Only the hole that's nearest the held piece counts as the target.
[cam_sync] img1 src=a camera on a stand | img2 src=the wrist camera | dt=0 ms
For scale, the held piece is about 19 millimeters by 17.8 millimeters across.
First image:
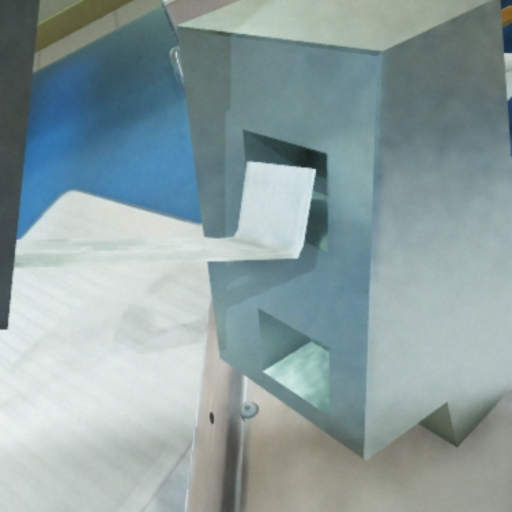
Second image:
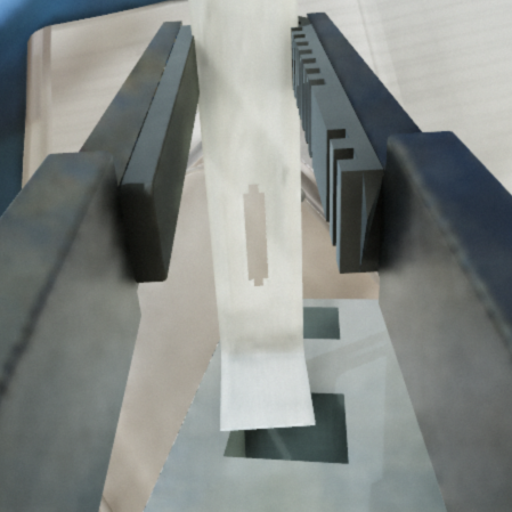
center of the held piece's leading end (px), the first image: (274, 207)
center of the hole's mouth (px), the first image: (284, 189)
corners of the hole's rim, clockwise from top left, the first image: (242, 129), (327, 153), (328, 252), (250, 218)
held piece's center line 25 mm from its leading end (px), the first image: (178, 206)
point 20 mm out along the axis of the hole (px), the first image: (214, 226)
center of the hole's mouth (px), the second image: (288, 422)
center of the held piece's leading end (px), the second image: (264, 386)
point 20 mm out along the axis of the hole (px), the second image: (283, 326)
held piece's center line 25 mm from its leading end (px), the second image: (260, 296)
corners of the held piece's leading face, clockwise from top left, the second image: (221, 353), (302, 348), (315, 425), (220, 431)
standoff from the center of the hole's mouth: 7.5 mm
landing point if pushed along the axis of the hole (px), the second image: (266, 422)
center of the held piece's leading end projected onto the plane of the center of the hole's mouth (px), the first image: (300, 193)
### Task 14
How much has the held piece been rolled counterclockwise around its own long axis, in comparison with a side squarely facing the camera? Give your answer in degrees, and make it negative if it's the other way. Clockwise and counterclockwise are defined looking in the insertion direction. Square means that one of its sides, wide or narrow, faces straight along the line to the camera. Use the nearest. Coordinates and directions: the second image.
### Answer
+1
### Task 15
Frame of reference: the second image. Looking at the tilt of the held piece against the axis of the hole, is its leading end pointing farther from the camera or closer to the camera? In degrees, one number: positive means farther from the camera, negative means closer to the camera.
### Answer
+24
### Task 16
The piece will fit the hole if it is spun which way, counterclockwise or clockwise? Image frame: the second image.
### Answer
clockwise
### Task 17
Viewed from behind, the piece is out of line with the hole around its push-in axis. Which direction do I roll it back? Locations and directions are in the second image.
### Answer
Clockwise
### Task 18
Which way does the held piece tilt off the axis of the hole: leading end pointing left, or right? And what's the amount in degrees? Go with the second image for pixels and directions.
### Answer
0 deg
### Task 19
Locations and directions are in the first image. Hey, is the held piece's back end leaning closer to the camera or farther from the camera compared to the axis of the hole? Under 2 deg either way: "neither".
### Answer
closer
